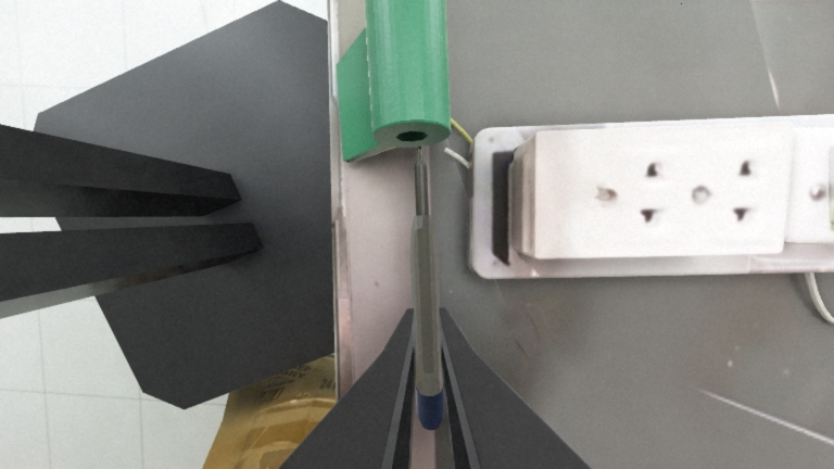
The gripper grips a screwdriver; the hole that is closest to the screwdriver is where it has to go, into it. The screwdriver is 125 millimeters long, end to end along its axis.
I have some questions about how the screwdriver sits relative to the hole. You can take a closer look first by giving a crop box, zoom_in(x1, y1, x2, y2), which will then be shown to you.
zoom_in(370, 100, 480, 210)
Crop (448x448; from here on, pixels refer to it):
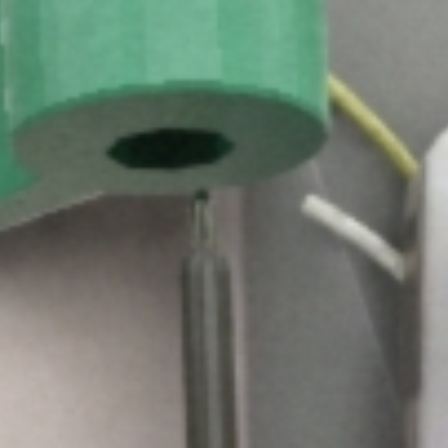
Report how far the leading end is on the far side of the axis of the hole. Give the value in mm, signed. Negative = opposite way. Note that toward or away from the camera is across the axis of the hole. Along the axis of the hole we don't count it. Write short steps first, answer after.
Leading end at x=201, y=180, hole at x=170, y=150
Gap along the axis ≈ 2.1 mm
Pushed straight in, it lands at x=200, y=159
Its miss has a component of 10.6 px further from the camera
Scale that way ≈ 3.16 px/mm
Offset = 10.6 / 3.16 = 3.4 mm
So: +3.4
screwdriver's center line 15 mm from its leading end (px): x=207, y=327
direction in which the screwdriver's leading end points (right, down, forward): [-0.04, -1.00, -0.08]
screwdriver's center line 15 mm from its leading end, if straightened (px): x=208, y=327
